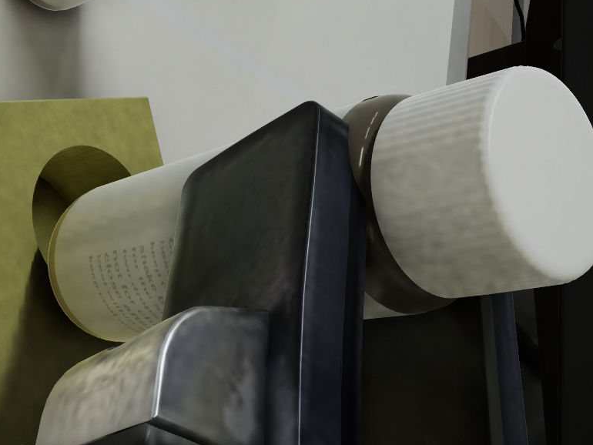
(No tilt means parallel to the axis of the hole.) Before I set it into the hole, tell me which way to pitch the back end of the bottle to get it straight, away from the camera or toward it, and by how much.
Away from the camera by 13°

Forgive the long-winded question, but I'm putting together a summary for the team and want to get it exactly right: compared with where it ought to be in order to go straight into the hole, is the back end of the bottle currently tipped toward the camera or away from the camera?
Toward

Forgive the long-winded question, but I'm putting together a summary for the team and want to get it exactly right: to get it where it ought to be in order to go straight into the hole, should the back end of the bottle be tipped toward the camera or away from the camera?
Away

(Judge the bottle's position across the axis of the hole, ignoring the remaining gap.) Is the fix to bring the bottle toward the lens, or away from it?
Away from the lens, 3 mm.

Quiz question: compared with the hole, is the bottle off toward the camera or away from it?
Toward it

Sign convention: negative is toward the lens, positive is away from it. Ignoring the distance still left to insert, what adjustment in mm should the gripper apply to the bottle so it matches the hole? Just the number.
3

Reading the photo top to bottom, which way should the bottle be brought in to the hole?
Toward the top

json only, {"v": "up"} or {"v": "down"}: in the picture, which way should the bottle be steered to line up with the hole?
{"v": "up"}

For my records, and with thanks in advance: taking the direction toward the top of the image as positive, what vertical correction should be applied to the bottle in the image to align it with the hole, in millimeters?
+7 mm
